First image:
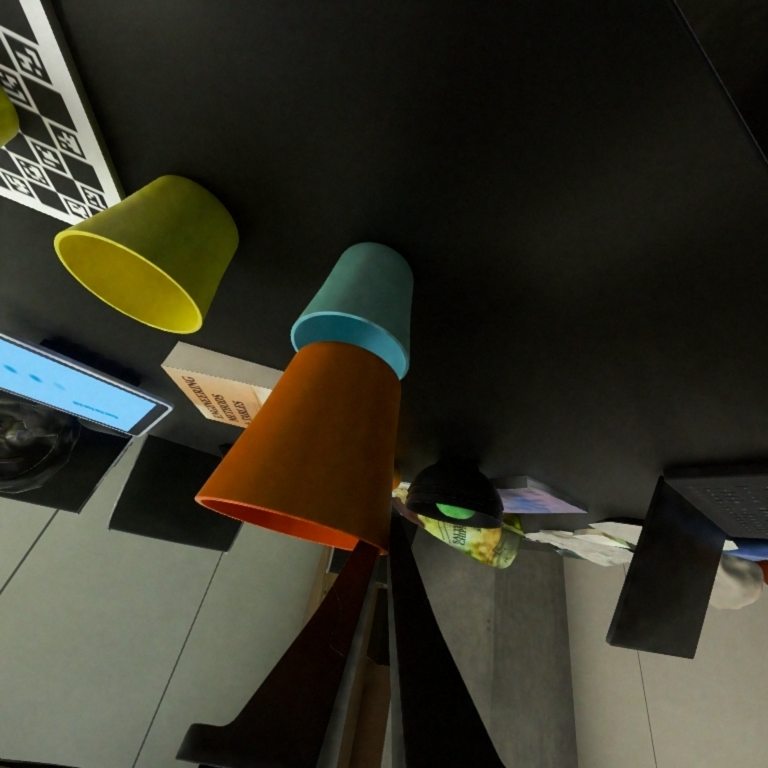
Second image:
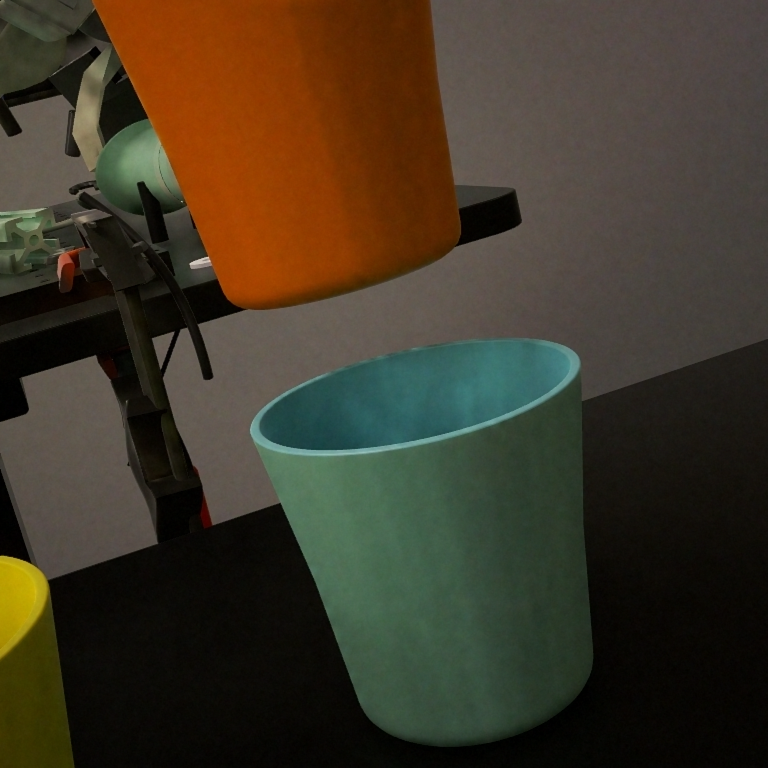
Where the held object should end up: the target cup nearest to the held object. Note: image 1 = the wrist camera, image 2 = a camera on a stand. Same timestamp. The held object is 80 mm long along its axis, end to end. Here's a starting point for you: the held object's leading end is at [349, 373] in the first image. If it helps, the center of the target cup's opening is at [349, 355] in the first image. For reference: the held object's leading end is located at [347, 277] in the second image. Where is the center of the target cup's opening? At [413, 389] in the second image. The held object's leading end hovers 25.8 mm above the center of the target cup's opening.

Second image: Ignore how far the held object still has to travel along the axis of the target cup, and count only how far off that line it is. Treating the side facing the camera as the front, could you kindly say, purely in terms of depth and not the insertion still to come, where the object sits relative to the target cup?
Behind it

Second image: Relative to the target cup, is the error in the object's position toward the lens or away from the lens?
Away from the lens

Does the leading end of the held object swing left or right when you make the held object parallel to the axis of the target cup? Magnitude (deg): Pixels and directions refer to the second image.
3° left

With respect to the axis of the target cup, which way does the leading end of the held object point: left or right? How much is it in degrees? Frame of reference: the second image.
3° right

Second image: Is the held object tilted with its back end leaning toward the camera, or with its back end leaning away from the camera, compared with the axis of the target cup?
away

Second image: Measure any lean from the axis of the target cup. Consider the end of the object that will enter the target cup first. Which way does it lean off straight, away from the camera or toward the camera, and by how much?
Toward the camera, 2°

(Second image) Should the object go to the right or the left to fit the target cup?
It should go to the right.

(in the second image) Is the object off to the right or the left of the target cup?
It's off to the left.
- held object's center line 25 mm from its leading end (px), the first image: [335, 413]
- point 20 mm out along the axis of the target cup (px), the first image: [341, 381]
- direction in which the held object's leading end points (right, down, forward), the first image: [0.22, -0.81, 0.54]
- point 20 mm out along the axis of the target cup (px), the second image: [395, 308]
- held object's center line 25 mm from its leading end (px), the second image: [319, 178]
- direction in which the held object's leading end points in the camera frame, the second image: [0.26, 0.94, 0.24]
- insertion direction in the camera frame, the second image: [0.21, 0.94, 0.27]
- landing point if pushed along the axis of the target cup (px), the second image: [369, 376]
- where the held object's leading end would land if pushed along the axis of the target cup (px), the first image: [360, 337]

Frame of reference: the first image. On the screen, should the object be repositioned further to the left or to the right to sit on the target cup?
It should be repositioned further to the left.
